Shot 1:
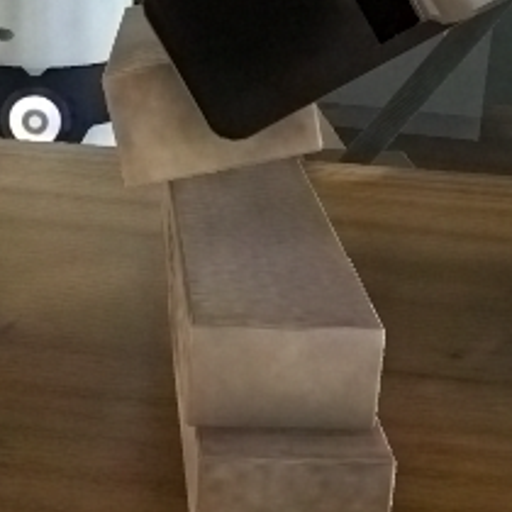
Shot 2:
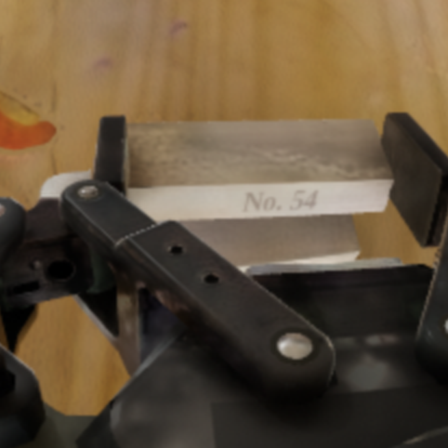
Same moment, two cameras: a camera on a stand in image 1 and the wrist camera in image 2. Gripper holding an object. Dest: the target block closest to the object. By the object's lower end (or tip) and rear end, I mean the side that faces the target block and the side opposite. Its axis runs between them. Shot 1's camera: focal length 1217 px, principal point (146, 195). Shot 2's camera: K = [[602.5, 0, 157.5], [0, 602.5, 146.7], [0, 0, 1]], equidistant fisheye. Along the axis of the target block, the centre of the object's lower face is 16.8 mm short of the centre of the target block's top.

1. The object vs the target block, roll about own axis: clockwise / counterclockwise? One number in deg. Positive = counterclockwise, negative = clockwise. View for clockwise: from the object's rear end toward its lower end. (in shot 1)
-3
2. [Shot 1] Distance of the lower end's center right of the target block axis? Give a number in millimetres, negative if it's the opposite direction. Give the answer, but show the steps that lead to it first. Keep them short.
Lower end at (213, 111), target block at (254, 224)
Gap along the axis ≈ 16.8 mm
Pushed straight on, it lands at (207, 214)
Its miss has a component of 47.5 px left
Scale that way ≈ 6.43 px/mm
Offset = 47.5 / 6.43 = 7.4 mm
Final answer: -7.4
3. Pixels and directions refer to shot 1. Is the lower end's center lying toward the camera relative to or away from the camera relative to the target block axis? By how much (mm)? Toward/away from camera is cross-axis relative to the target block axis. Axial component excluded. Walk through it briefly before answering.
Shot 1: lower end at (213, 111), target block at (254, 224)
Shot 2: lower end at (252, 184), target block at (238, 230)
Let g be the gap along the axis, d the offset away from shot 1's camera, and s the offset to the right in shot 1
s ≈ -7.4 mm
In shot 1 it looks 16.8 mm out along the axis: 0.94 g + 0.34 d + 0.01 s = 16.8
In shot 2 it looks 1.2 mm across the axis (right is positive): 0.97 d + 0.23 s = 1.2
Solving: g = 16.9 mm, d = 3.0 mm
Final answer: Away, 3.0 mm
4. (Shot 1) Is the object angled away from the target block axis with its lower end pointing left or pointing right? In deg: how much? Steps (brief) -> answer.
Lower end at (213, 111)
10 mm back along its center line: (201, 47)
If it were straight, that would be at (217, 46)
The difference has a component of 16.5 px left
At about 6.65 px/mm, that's 16.5 / 6.65 = 2.5 mm
Its rear end leans asin(2.5 / 10) = 14° that way, so its lower end points right
Final answer: Right, 14 deg
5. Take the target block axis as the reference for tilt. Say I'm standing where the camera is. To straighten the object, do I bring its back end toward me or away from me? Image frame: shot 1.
Toward
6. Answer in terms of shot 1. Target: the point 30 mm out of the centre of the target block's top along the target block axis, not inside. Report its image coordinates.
(268, 31)
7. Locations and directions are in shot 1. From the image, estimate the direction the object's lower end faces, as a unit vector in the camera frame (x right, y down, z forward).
[0.21, 0.95, 0.25]
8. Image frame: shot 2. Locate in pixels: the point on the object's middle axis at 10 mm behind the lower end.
(257, 161)
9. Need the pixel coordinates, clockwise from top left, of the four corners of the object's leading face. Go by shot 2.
(122, 157), (361, 151), (383, 212), (123, 222)
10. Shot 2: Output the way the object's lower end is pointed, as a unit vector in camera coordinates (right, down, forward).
[-0.02, 0.70, 0.71]
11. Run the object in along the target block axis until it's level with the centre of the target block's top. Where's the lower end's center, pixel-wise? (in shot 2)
(247, 208)
